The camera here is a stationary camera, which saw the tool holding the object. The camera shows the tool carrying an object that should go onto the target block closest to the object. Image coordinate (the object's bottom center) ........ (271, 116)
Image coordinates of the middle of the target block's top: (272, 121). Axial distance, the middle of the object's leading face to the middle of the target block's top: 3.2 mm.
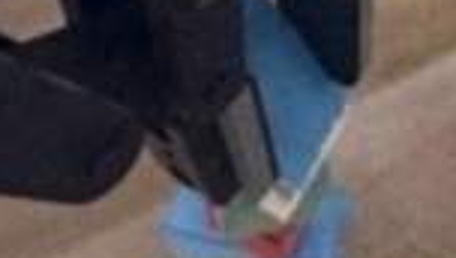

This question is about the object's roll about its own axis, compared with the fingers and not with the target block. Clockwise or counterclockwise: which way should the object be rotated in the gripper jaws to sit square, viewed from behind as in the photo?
Clockwise

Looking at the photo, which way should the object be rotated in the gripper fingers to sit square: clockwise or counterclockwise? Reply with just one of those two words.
clockwise

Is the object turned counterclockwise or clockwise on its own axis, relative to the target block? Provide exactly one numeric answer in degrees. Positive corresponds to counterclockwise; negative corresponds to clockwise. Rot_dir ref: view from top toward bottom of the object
6

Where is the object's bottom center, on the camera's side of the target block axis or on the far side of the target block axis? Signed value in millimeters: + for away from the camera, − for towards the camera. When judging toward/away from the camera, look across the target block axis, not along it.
-0.3

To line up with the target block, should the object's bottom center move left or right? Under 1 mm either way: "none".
none

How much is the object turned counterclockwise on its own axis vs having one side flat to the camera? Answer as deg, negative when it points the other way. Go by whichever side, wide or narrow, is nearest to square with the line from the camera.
-22
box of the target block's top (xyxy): [183, 51, 351, 204]
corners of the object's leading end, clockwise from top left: (247, 49), (347, 90), (300, 194), (186, 145)
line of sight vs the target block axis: 27°
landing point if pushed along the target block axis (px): (271, 122)
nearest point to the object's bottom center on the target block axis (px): (272, 115)
